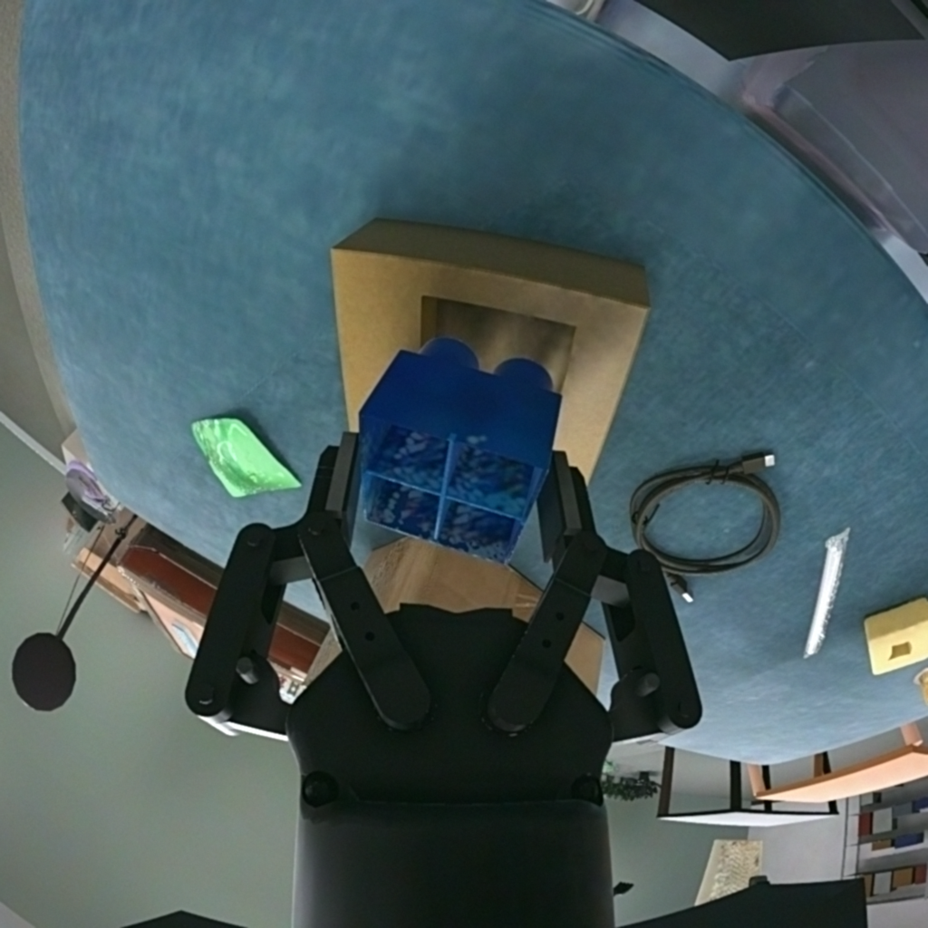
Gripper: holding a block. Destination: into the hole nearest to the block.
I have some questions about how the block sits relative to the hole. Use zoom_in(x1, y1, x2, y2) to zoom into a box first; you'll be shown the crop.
zoom_in(380, 250, 730, 600)
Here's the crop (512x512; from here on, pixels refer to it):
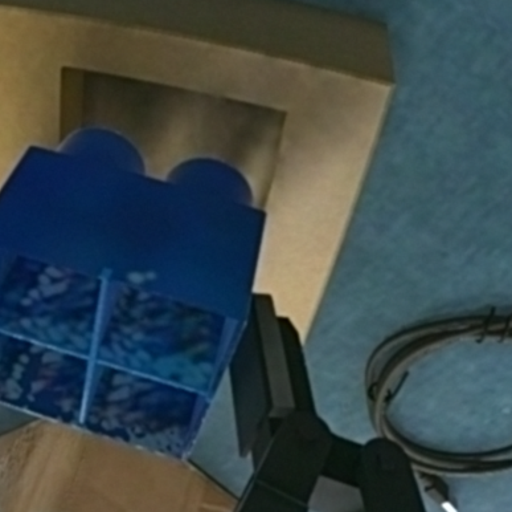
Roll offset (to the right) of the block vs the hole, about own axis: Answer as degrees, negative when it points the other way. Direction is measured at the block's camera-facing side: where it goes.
4
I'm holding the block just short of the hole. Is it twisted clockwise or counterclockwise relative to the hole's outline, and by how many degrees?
Clockwise, 4 degrees.
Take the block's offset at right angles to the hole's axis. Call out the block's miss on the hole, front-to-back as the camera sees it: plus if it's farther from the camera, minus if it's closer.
+7 mm
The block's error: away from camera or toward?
Away from the camera.
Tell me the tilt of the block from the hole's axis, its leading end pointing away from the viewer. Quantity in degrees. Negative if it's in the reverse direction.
-1
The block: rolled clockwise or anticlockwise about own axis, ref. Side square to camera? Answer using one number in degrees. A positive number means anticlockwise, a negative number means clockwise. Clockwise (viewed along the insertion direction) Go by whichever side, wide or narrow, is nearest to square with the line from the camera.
7
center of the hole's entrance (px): [160, 181]
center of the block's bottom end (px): [147, 217]
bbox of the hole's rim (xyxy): [58, 65, 289, 284]
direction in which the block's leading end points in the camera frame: [0.27, -0.71, 0.65]
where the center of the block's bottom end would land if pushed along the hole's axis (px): [155, 197]
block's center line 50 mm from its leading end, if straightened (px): [99, 334]
